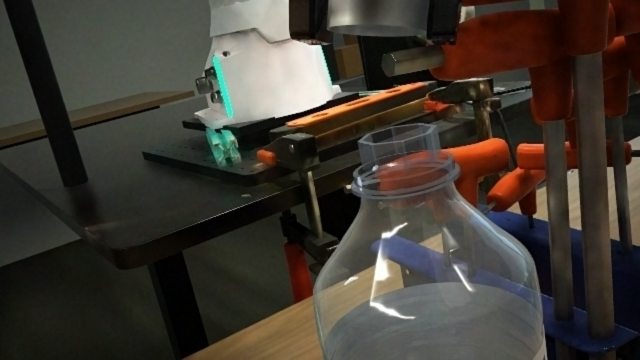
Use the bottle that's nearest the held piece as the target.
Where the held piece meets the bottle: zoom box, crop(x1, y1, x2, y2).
crop(260, 0, 520, 260)
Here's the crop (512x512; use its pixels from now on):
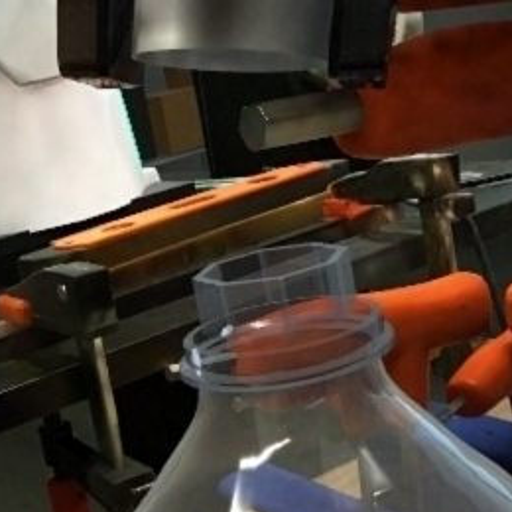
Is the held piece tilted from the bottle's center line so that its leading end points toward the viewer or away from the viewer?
toward
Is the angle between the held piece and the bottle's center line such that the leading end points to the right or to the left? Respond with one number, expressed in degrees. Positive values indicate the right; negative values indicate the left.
-13
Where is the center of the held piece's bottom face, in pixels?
[230, 61]
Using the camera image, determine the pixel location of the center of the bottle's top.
[269, 263]
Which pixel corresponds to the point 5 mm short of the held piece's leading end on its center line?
[232, 22]
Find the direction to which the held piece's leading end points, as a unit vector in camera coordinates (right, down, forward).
[-0.04, 0.99, 0.13]
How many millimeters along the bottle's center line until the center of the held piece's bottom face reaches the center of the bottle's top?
27.7 mm
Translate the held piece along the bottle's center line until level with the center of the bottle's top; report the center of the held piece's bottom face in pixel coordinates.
[266, 262]
